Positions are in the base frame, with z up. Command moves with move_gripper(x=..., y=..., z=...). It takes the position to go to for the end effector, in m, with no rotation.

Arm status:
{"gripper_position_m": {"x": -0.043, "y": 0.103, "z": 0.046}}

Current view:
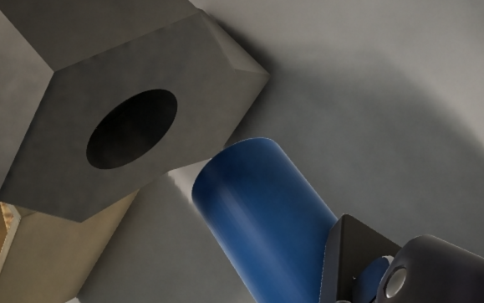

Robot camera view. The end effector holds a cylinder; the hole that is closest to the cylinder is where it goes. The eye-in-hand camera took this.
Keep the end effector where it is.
move_gripper(x=-0.043, y=0.103, z=0.046)
